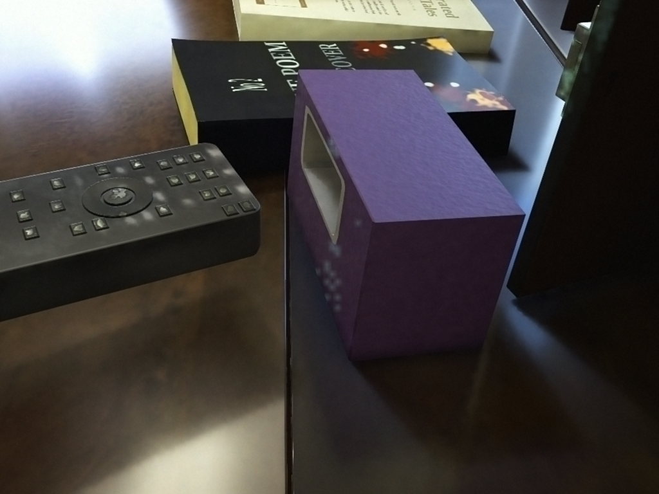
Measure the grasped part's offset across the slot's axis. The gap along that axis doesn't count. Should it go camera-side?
No.
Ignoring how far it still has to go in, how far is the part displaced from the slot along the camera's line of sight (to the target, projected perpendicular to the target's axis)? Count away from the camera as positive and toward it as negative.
-9 mm
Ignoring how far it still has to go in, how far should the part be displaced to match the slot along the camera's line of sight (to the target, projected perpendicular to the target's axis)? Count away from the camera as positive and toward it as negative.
+9 mm
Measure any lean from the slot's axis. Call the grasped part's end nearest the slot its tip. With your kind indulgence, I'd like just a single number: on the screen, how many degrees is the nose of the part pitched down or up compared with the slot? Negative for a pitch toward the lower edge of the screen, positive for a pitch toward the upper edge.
+10°
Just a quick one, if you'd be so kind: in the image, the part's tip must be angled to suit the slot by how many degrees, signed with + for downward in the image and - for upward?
+10°
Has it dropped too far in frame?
Yes
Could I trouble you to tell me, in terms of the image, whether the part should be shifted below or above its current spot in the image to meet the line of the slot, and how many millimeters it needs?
Above, 8 mm
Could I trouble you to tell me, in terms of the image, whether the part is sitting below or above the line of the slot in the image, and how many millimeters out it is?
Below, 8 mm
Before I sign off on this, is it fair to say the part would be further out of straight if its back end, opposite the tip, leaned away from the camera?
No
